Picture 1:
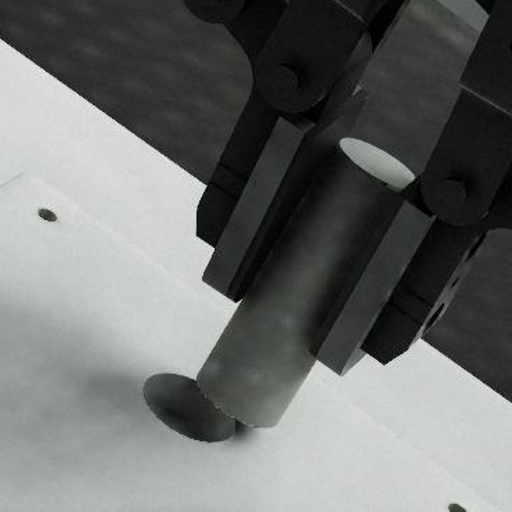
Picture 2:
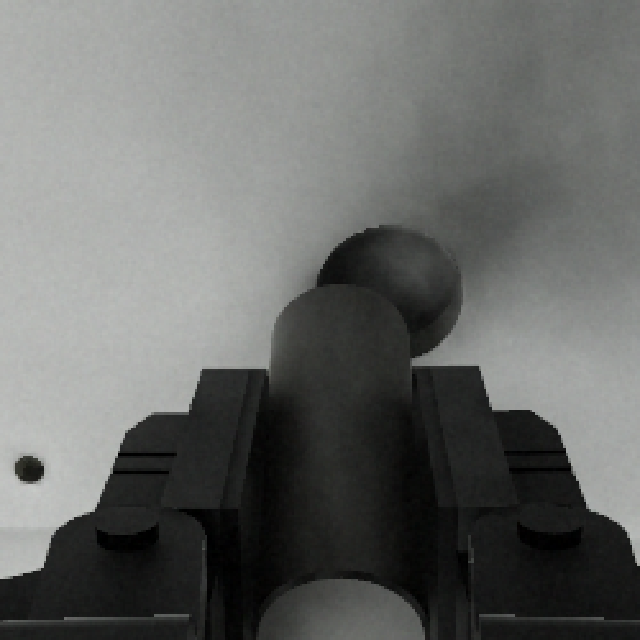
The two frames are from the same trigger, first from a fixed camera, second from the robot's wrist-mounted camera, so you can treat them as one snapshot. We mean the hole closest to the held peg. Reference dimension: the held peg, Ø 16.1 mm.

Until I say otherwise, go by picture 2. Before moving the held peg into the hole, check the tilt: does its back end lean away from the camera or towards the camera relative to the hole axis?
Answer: away

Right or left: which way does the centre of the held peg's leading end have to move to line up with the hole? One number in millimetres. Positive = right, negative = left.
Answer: 6

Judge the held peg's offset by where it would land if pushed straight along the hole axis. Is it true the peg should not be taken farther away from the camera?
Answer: Yes

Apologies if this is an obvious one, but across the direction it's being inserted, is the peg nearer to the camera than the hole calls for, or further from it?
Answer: further
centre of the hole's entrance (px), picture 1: [189, 406]
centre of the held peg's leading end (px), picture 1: [236, 401]
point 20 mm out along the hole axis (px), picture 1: [239, 318]
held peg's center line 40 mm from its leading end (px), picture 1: [352, 209]
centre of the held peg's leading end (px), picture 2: [340, 340]
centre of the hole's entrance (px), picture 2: [389, 295]
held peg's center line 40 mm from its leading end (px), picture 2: [340, 571]
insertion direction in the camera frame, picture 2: [0.06, -0.40, 0.91]
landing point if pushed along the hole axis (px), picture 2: [340, 327]
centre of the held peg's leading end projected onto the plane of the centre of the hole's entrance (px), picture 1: [226, 417]

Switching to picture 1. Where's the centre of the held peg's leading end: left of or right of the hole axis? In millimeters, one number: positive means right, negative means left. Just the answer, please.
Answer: 6

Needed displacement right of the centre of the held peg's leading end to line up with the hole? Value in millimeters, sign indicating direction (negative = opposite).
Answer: -6
